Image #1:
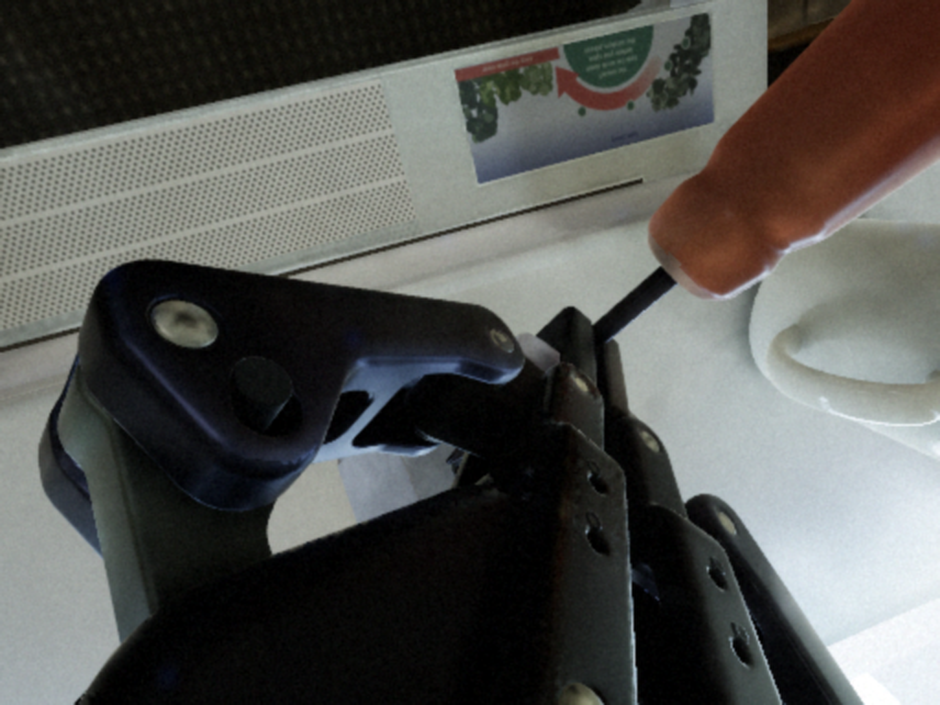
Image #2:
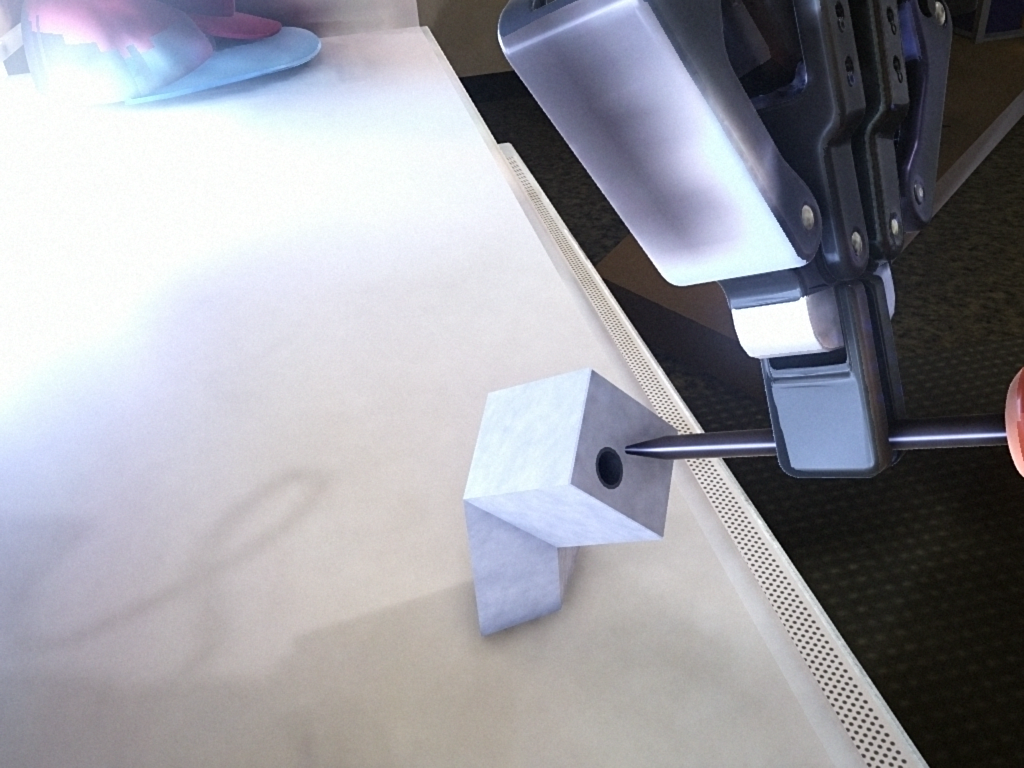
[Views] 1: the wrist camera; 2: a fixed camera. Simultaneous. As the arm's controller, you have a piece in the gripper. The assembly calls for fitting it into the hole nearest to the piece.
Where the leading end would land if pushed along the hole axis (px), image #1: (446, 464)
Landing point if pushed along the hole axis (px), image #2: (622, 450)
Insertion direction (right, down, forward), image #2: [-0.70, 0.18, 0.69]
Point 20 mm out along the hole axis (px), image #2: (678, 457)
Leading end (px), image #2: (627, 450)
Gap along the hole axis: 1.4 mm
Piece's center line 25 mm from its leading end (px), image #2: (715, 445)
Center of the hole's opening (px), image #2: (609, 468)
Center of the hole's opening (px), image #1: (464, 470)

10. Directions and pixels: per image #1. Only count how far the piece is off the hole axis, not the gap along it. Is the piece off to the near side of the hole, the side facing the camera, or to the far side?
near
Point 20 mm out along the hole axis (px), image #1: (501, 441)
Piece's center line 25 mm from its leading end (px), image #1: (498, 419)

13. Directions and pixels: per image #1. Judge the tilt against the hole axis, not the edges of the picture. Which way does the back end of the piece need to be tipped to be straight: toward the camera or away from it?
The back end needs to be tipped toward the camera.

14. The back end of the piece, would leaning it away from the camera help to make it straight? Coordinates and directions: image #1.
No
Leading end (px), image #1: (448, 462)
